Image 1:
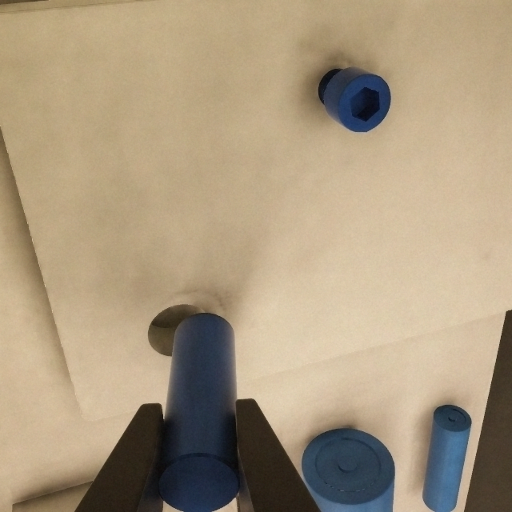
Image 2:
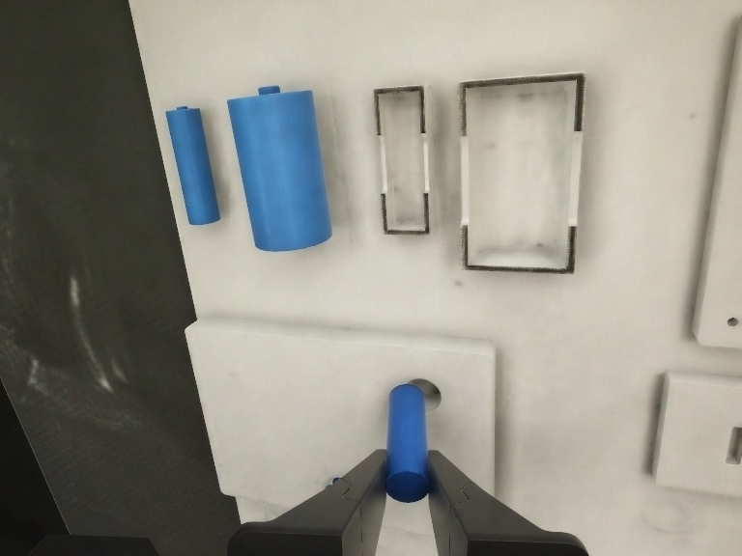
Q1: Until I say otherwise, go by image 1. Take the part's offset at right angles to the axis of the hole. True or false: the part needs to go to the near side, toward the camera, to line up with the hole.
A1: True
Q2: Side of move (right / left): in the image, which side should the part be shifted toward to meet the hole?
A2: Left
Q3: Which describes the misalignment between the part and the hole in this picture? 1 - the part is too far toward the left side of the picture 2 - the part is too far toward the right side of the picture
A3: 2
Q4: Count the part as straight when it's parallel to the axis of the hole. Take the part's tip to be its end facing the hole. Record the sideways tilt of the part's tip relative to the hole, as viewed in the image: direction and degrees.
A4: Right, 14°
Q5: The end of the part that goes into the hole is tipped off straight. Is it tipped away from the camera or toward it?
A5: away
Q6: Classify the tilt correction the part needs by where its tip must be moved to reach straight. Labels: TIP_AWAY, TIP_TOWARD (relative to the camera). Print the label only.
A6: TIP_TOWARD
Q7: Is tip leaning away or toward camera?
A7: away
